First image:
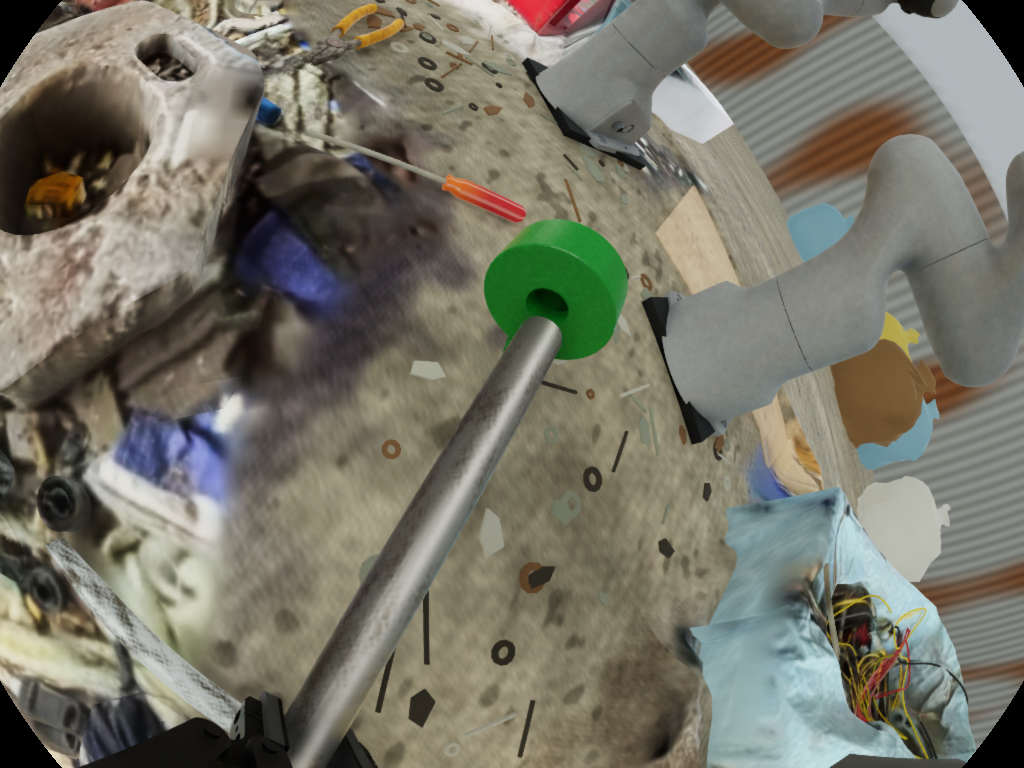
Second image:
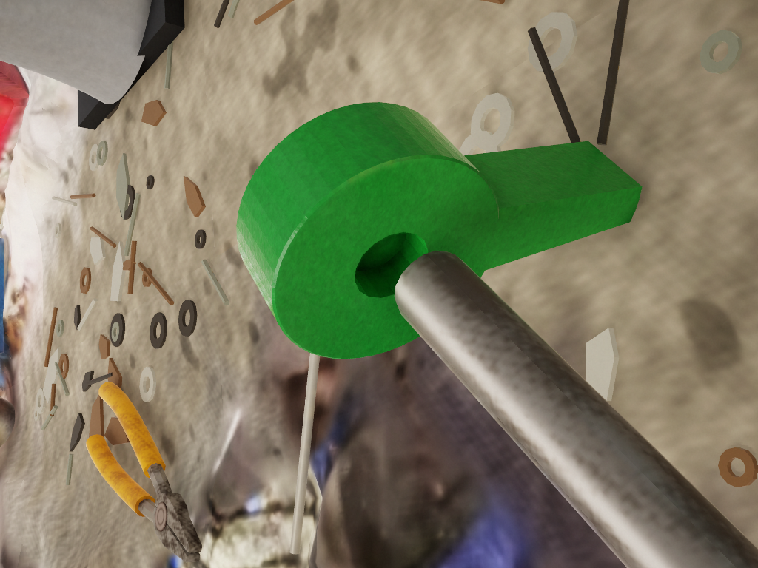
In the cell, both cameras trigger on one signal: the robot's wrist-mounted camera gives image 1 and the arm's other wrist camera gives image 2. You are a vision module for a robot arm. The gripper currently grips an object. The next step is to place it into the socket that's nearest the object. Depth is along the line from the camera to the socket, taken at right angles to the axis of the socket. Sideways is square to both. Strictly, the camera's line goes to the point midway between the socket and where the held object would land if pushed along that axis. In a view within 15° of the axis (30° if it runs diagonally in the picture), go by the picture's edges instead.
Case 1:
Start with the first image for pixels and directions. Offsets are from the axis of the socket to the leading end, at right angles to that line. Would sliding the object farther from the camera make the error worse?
Yes
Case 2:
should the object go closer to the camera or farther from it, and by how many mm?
closer to the camera, 3 mm
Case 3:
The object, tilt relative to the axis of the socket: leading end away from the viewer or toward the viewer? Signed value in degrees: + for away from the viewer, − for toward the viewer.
-6
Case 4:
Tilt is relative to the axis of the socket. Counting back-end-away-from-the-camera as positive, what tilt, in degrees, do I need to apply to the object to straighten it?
-6 degrees
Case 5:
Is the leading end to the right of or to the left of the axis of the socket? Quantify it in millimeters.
Right, 5 mm
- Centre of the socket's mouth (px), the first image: (546, 307)
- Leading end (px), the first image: (543, 331)
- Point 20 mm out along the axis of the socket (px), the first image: (532, 331)
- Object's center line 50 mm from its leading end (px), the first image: (497, 411)
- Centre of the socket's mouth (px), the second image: (391, 265)
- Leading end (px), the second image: (425, 280)
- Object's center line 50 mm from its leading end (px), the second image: (544, 404)
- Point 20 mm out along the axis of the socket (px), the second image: (425, 310)
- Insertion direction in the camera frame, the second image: [-0.44, -0.61, 0.66]
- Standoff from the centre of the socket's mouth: 14 mm
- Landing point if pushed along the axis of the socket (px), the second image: (402, 251)
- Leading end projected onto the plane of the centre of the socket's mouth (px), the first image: (552, 315)
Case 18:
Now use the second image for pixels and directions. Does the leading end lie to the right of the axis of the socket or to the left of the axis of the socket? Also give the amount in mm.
Right, 5 mm
